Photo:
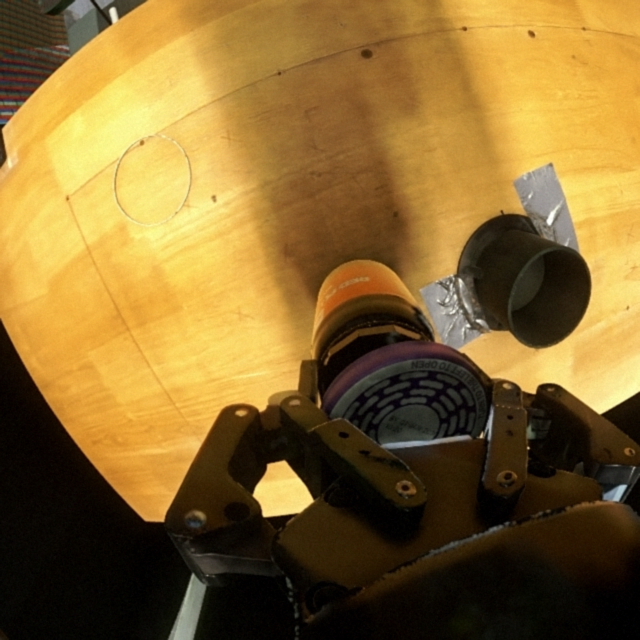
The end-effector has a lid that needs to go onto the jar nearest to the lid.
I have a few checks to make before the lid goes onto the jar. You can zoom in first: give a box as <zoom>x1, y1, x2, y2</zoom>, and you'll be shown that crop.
<zoom>250, 280, 540, 570</zoom>
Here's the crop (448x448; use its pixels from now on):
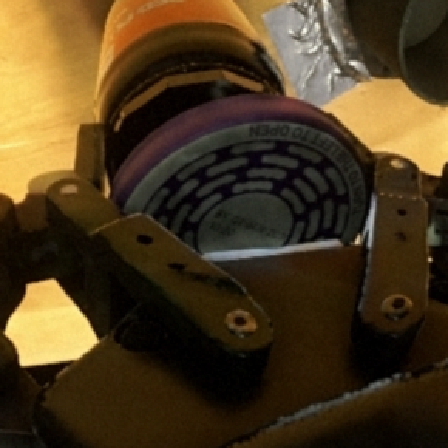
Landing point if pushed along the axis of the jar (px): [222, 155]
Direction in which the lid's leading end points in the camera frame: [-0.01, -0.37, 0.93]
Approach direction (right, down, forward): [0.04, -0.38, 0.92]
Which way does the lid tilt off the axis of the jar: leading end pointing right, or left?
Left
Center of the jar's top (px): [205, 170]
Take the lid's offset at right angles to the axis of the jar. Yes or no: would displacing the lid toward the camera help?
No
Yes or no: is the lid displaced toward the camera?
Yes
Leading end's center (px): [238, 212]
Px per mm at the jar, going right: 3.3
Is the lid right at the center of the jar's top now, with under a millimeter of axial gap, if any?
No
